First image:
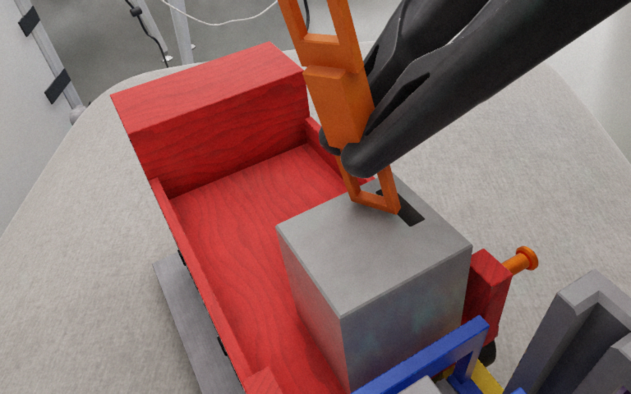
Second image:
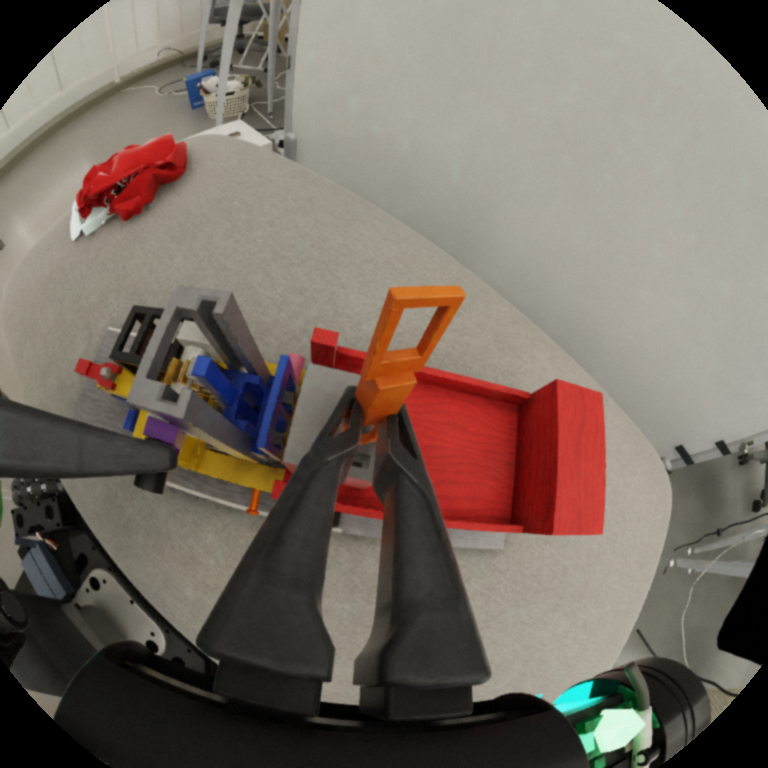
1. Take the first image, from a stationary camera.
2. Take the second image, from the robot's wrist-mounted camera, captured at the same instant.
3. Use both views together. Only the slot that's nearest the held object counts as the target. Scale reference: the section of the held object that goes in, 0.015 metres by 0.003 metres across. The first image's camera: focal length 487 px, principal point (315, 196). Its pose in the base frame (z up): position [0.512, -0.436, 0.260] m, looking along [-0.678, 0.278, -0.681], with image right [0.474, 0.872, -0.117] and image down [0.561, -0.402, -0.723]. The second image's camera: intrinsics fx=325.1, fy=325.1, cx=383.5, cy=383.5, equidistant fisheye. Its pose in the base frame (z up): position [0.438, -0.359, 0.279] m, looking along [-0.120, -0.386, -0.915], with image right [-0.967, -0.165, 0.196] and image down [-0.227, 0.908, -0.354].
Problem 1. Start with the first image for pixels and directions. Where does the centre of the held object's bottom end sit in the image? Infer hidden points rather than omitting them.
(375, 204)
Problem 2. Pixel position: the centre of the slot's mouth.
(399, 205)
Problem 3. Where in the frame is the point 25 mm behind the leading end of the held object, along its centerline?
(355, 139)
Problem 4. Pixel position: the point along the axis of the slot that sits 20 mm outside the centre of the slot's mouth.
(399, 149)
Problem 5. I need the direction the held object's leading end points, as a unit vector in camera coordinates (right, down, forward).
[0.29, 0.65, 0.71]
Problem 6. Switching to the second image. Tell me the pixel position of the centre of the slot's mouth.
(346, 457)
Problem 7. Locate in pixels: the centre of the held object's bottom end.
(357, 441)
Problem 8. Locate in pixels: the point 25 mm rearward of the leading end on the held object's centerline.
(372, 411)
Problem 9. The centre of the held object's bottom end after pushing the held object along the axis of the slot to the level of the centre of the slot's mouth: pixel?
(357, 442)
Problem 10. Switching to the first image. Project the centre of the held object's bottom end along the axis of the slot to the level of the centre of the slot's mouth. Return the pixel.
(375, 208)
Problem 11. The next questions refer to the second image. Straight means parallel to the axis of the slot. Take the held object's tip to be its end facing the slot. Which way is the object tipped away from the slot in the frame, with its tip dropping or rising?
dropping
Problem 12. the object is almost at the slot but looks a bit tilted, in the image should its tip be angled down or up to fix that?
its tip should be angled up.
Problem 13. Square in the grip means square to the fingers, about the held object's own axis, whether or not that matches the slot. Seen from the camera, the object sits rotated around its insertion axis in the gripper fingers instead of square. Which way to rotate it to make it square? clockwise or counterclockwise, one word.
clockwise
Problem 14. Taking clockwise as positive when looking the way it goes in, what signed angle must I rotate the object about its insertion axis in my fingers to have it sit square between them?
28°
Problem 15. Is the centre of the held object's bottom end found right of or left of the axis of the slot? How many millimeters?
right, 4 mm
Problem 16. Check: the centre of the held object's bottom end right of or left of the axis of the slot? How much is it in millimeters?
right, 4 mm
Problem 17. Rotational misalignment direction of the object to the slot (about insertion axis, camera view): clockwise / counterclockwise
counterclockwise
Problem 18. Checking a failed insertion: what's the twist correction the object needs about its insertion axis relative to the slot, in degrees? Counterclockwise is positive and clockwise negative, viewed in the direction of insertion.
-27°
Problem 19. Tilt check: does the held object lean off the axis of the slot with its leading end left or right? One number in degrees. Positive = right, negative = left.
-3
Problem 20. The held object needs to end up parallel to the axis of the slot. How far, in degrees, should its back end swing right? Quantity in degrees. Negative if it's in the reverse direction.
-3
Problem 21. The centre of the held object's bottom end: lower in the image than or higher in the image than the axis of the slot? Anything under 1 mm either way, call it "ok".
higher
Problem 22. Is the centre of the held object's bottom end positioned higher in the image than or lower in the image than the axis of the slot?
higher
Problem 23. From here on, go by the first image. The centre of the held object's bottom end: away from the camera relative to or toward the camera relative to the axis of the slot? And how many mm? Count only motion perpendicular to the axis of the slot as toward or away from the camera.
toward, 1 mm
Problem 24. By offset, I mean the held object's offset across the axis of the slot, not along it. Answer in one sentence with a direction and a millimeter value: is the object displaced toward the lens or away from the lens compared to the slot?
It is displaced 1 mm toward the lens.
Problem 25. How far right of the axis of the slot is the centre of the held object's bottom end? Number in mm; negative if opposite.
-7
